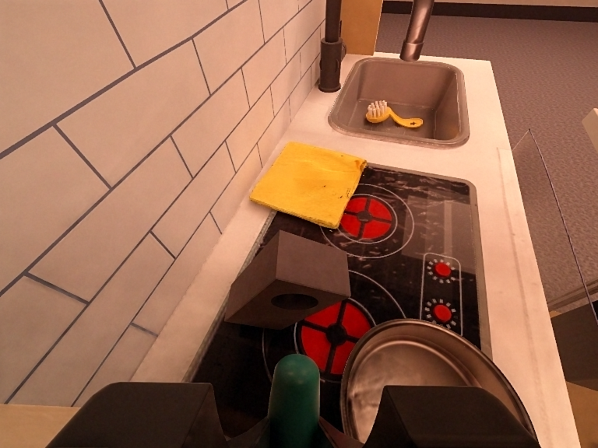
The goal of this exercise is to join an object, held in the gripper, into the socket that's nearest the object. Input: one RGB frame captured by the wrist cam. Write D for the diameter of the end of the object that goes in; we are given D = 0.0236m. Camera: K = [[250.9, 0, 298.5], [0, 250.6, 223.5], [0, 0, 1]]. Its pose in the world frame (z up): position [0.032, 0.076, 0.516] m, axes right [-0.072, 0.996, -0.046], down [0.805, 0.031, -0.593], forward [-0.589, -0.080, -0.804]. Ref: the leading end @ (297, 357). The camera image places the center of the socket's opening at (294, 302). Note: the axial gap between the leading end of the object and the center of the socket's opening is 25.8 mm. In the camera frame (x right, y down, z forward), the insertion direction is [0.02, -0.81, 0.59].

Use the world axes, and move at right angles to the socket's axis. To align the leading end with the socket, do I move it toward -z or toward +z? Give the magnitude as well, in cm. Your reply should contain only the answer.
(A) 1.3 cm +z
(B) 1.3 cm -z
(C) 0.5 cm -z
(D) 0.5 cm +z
D
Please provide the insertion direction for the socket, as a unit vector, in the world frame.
[-1.00, -0.05, 0.00]
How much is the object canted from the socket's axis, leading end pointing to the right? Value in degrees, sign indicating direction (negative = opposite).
0.8
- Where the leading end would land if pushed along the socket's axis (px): (298, 305)
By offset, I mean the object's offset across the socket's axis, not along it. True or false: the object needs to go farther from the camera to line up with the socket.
False
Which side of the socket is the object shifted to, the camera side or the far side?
The far side, 5 mm.
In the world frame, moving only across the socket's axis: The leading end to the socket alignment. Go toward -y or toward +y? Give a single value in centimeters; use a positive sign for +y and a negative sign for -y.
-0.2
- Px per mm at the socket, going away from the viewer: 0.6
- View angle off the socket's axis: 71.1°
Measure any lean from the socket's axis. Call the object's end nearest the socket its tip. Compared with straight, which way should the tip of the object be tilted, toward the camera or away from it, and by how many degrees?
Away from the camera, 32.8°
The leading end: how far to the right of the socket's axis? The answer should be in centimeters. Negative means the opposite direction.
0.2
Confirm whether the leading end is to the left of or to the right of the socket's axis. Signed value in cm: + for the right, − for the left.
0.2
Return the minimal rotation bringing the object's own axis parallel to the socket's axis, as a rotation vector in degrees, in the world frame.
[2, -33, 3]
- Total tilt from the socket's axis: 32.8°
